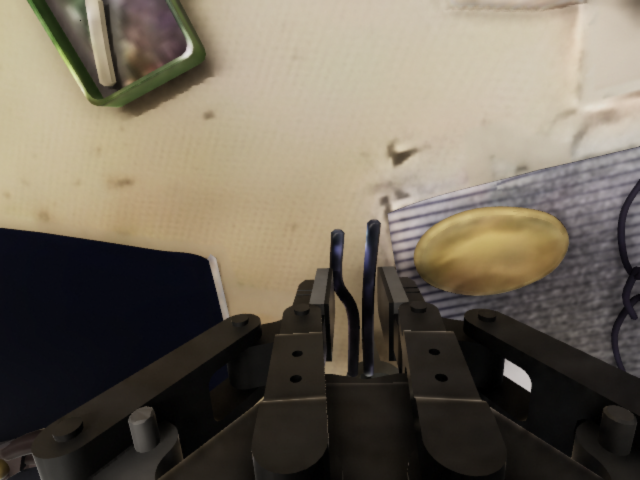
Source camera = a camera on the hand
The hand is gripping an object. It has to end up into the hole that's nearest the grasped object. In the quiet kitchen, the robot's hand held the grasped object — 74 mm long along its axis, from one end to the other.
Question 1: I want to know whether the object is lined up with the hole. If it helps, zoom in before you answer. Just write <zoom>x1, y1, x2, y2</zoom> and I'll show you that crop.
<zoom>300, 280, 430, 410</zoom>
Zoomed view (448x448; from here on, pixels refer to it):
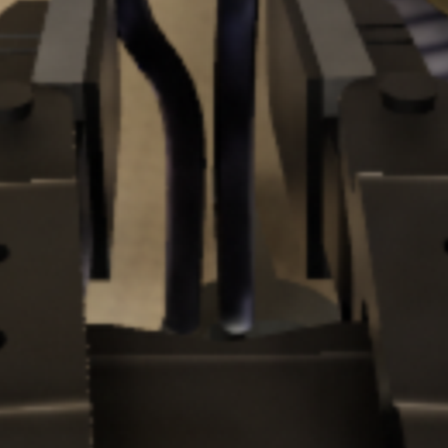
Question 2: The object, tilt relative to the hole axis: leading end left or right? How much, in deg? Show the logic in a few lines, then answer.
Leading end at x=209, y=331
30 mm back along its center line: x=213, y=130
If it were straight, that would be at x=206, y=132
The difference has a component of 6.9 px right
At about 7.92 px/mm, that's 6.9 / 7.92 = 0.9 mm
Its back end leans asin(0.9 / 30) = 2° that way, so its leading end points left
Answer: Left, 2 degrees
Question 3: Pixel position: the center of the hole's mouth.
x=257, y=335
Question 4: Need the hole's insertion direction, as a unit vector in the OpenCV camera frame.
[0.04, 0.95, 0.30]
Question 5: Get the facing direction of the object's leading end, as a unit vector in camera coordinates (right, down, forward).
[0.01, 0.96, 0.29]
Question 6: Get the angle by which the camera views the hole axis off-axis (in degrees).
52 degrees
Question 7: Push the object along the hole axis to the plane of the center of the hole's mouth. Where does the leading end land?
x=209, y=341
